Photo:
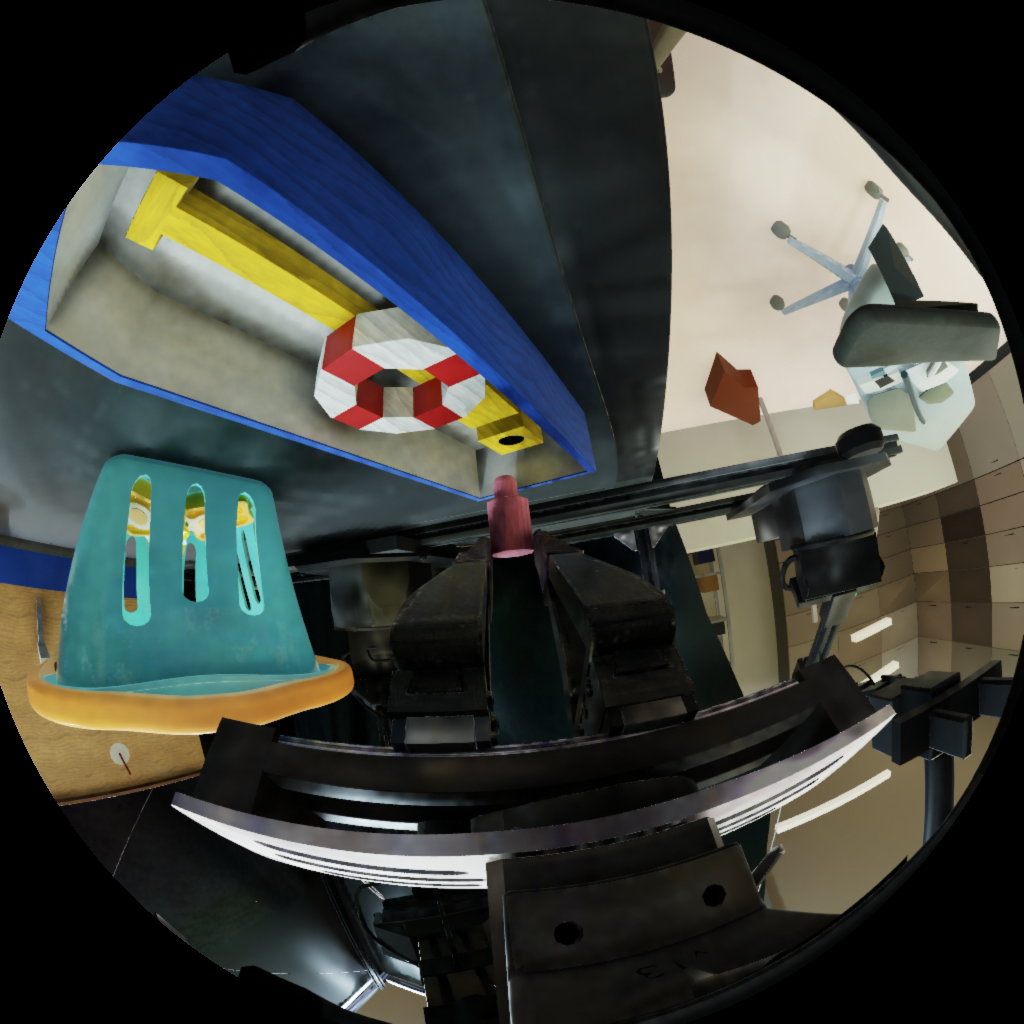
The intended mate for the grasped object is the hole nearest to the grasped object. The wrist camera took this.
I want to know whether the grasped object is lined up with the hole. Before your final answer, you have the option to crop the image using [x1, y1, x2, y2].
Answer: [370, 430, 550, 610]
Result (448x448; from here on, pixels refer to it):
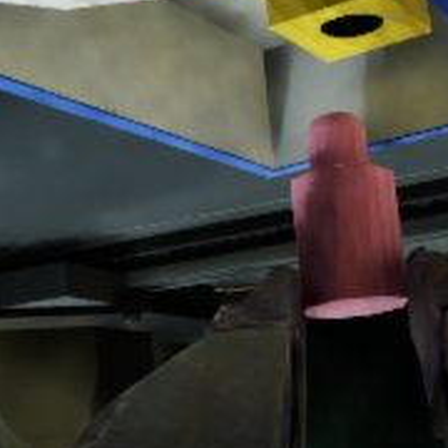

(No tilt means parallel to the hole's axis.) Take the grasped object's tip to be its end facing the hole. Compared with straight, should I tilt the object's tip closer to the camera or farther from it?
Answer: Closer to the camera.

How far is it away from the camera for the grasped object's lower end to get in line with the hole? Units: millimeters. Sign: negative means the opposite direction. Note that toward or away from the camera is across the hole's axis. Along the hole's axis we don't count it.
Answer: -0.7

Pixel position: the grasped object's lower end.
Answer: x=334, y=119

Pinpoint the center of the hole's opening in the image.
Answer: x=352, y=29

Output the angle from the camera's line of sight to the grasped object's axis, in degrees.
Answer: 69 degrees

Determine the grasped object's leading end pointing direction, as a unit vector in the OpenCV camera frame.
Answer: [-0.11, -0.96, 0.27]

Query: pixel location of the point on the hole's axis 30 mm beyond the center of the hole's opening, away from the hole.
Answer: x=374, y=193

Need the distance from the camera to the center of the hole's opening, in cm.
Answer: 16.5 cm

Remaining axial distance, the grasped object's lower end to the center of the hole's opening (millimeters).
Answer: 16.1 mm

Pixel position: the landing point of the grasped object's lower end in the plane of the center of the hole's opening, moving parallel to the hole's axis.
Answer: x=323, y=35
